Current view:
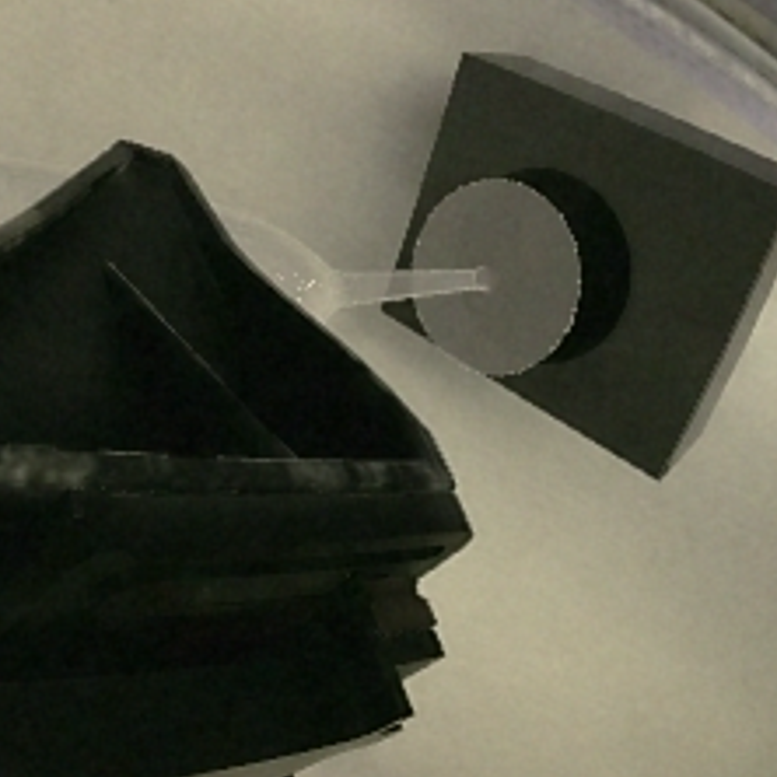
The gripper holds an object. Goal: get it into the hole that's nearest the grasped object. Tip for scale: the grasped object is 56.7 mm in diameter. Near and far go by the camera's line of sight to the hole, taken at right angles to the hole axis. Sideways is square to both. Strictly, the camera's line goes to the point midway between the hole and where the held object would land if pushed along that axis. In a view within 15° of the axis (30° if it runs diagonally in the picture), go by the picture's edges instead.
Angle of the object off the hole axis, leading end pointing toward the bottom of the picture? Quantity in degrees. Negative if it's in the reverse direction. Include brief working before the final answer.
Leading end at (493, 277)
50 mm back along its center line: (392, 285)
If it were straight, that would be at (397, 311)
The difference has a component of 26.0 px toward the top of the picture
At about 4.03 px/mm, that's 26.0 / 4.03 = 6.5 mm
Its back end leans asin(6.5 / 50) = 7° that way, so its leading end points toward the bottom of the picture
Answer: 7
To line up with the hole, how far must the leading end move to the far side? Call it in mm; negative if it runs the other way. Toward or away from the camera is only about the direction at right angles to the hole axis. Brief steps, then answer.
Leading end at (493, 277), hole at (539, 267)
Gap along the axis ≈ 7.3 mm
Pushed straight in, it lands at (504, 273)
Its miss has a component of 34.7 px to the far side
Scale that way ≈ 2.98 px/mm
Offset = 34.7 / 2.98 = 11.6 mm
Answer: -11.6
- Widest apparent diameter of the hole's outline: 197 px
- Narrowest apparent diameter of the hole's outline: 173 px
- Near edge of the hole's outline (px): (624, 234)
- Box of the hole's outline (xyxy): [455, 168, 630, 363]
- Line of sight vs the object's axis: 30°
